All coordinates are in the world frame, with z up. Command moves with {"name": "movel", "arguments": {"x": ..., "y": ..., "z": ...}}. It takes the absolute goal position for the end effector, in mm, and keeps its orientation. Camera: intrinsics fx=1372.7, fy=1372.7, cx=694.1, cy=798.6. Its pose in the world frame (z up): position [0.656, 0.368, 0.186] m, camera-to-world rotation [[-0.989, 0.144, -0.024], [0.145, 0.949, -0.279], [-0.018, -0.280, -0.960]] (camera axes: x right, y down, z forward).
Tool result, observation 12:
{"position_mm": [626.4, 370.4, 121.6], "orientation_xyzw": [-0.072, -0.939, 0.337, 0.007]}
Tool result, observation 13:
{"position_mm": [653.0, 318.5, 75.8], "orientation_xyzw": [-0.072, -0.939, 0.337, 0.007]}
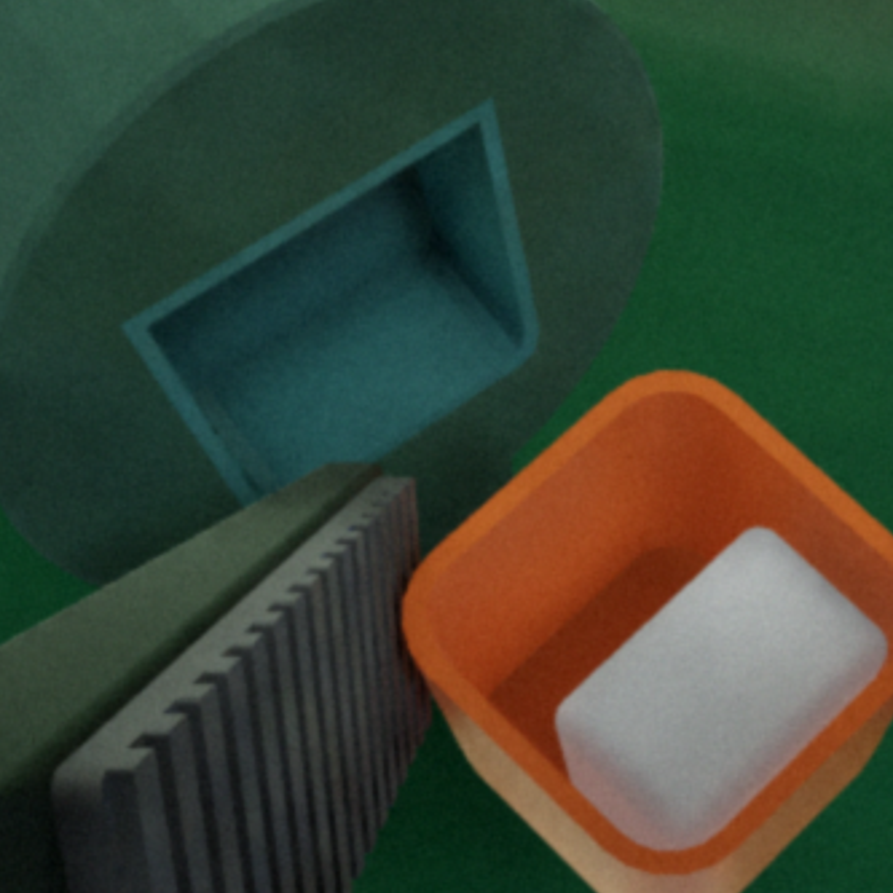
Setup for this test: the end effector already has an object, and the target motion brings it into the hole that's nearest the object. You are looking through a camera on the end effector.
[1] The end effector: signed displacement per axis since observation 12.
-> [26.6, -51.9, -45.8]

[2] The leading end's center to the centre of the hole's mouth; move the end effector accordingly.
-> {"name": "movel", "arguments": {"x": 667.5, "y": 291.6, "z": 72.5}}
